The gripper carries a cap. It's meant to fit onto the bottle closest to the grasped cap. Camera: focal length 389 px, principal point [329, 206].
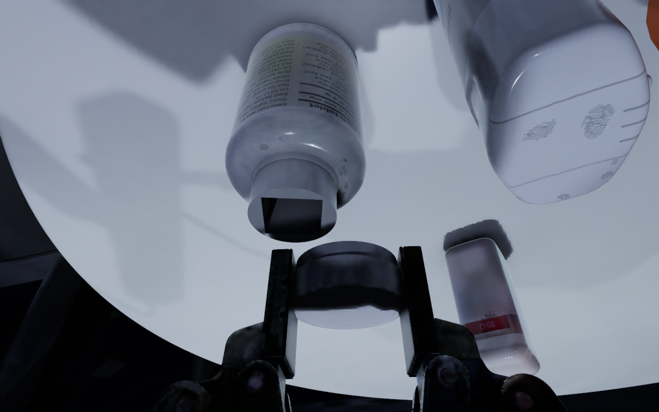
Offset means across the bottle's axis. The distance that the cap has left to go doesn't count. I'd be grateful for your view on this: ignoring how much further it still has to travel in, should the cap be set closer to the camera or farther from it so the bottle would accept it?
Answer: closer
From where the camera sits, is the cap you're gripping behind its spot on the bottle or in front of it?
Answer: Behind
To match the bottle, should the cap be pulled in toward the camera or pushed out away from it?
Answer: Pulled in
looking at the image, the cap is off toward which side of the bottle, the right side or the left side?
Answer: the right side
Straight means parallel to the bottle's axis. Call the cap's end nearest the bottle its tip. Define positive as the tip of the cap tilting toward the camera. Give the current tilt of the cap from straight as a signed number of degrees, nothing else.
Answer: 3
